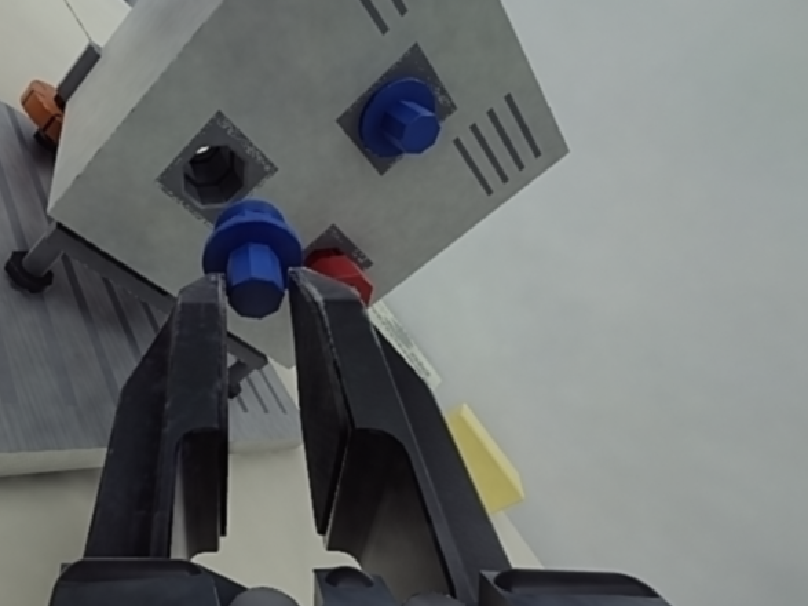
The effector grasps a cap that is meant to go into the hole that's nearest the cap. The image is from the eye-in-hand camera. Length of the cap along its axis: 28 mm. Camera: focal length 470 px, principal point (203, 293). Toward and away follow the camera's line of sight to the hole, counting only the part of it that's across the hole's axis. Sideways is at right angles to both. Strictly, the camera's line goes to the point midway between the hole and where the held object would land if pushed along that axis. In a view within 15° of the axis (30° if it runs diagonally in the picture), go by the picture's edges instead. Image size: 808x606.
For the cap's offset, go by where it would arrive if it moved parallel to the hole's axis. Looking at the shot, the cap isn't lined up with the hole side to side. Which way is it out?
Right
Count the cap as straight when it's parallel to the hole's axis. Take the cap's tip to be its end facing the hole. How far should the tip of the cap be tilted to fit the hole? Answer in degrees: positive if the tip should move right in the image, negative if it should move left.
-11°
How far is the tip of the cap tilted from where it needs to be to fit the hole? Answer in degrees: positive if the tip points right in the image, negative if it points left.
+11°
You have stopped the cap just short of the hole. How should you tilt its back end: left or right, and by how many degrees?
Right, 11°
